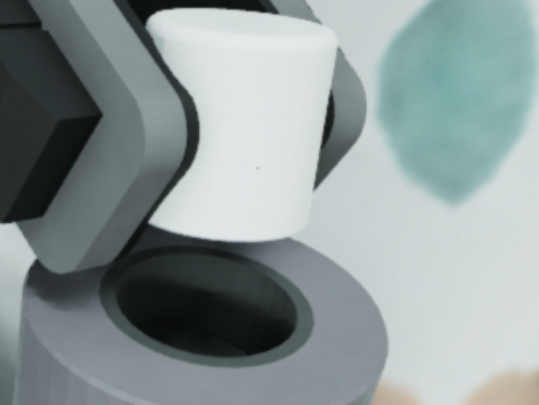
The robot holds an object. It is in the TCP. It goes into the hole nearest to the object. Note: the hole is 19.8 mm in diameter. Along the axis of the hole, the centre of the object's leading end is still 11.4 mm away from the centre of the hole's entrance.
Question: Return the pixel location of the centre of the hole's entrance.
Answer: (206, 302)

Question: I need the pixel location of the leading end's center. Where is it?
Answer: (217, 214)

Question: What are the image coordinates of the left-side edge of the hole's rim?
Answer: (116, 284)

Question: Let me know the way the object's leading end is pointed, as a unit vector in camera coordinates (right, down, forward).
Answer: [-0.07, 0.88, 0.47]

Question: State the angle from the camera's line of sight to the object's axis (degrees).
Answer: 74°

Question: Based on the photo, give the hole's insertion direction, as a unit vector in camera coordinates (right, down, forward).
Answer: [-0.10, 0.76, 0.64]

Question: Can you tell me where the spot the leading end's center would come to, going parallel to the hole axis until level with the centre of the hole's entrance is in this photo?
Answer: (197, 308)

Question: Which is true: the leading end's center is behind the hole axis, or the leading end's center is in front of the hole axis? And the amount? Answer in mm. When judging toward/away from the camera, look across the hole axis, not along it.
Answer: in front, 1.6 mm

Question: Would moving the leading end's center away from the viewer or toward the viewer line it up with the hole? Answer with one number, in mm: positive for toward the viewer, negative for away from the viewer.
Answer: -1.6

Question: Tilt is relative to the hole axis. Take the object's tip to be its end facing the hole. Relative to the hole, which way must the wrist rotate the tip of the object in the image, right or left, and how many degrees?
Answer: Left, 4 degrees

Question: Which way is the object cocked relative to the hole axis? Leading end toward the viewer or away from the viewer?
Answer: toward
